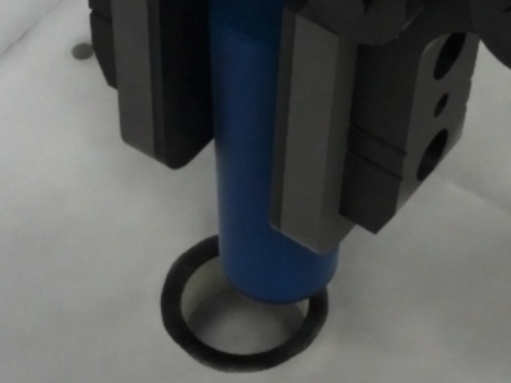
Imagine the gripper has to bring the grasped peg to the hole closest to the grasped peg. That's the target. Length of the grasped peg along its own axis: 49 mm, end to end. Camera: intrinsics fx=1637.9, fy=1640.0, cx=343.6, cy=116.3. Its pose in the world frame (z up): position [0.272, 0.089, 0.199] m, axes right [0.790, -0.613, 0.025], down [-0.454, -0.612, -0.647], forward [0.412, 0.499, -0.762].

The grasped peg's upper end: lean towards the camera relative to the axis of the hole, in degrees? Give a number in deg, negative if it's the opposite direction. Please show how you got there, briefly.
If it were straight, the grasped peg would be seen about 35° from end-on
It's seen about 35° from end-on
Its upper end leans 35 - 35 = 0°
Answer: 0
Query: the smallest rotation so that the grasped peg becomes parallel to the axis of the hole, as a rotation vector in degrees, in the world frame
[0, 0, 0]
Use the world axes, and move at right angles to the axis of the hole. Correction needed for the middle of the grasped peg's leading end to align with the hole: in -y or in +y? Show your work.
Move right ≈ -4.7 mm, along [0.82, -0.57, 0.00]
Move away from the camera ≈ -1.7 mm, along [0.57, 0.82, 0.00]
y: -4.7 × -0.57 + -1.7 × 0.82 = 1.3 mm
Answer: +y
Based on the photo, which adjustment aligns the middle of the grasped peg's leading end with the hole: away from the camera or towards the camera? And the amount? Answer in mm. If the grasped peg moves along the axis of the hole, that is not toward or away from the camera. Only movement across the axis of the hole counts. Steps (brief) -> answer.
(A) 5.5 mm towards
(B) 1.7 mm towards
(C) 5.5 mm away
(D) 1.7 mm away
Lower end at (279, 257), hole at (244, 299)
Gap along the axis ≈ 7.1 mm
Pushed straight in, it lands at (279, 287)
Its miss has a component of 10.8 px away from the camera
Scale that way ≈ 6.21 px/mm
Offset = 10.8 / 6.21 = 1.7 mm
Answer: B
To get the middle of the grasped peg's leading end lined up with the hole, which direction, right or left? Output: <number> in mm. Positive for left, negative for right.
4.7
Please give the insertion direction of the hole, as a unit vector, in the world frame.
[0.00, 0.00, -1.00]
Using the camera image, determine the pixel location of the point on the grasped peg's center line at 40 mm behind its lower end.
(279, 50)
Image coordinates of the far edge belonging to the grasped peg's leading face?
(277, 209)
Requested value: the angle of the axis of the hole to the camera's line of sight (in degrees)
34°
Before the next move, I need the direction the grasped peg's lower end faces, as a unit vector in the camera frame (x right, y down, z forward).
[-0.03, 0.65, 0.76]
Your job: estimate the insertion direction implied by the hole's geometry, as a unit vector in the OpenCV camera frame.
[-0.03, 0.65, 0.76]
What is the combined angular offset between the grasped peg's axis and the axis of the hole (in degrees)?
0°
